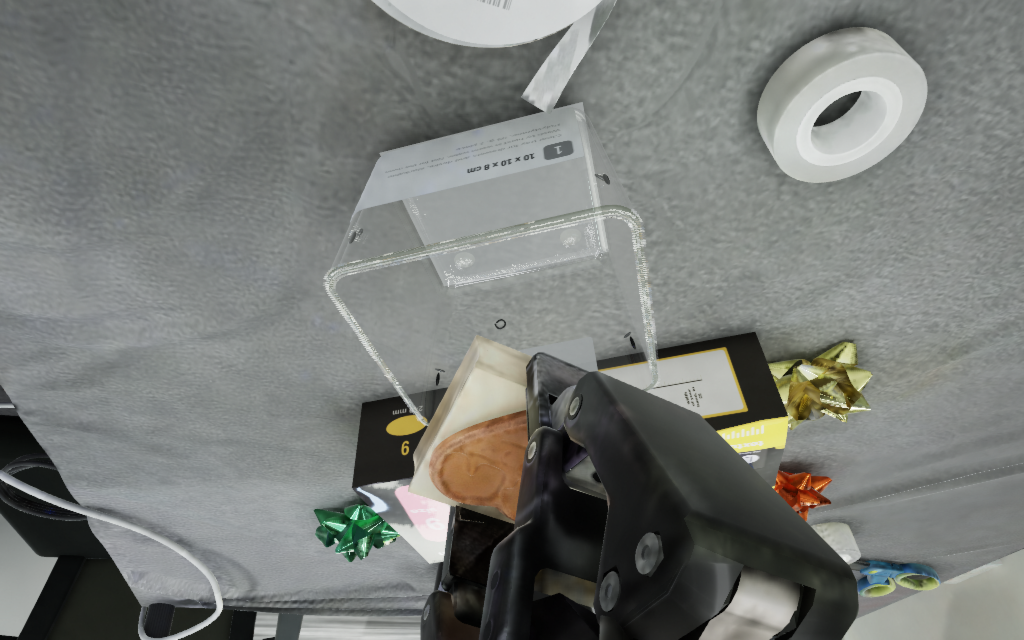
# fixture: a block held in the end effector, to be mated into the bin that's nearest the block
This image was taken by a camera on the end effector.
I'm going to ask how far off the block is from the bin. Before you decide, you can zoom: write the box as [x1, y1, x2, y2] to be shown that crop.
[150, 0, 760, 610]
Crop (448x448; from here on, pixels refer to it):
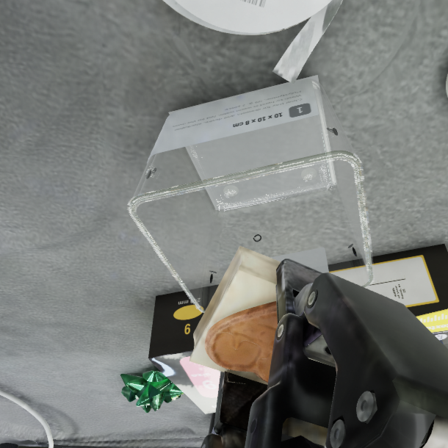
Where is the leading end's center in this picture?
(268, 310)
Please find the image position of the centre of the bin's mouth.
(265, 251)
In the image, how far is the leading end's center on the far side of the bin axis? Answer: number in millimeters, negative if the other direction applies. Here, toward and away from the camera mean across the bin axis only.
1
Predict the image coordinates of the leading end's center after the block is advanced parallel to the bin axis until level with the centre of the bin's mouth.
(264, 252)
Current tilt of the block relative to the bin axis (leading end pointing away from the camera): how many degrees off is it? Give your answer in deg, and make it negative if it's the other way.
20
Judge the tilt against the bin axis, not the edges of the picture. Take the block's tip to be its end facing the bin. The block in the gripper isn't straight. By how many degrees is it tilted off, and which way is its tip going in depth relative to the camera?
20°, tip away from the camera
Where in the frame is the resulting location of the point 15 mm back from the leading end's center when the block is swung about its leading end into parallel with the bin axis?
(270, 341)
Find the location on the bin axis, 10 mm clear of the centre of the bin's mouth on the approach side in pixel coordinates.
(266, 267)
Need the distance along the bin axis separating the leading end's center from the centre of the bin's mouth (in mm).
33
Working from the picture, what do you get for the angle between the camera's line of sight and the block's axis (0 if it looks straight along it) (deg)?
39
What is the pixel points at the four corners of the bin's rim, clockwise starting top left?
(129, 205), (352, 155), (369, 286), (206, 315)
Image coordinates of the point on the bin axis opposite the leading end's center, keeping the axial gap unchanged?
(268, 309)
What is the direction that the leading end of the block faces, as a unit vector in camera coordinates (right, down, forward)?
[-0.04, -0.49, 0.87]
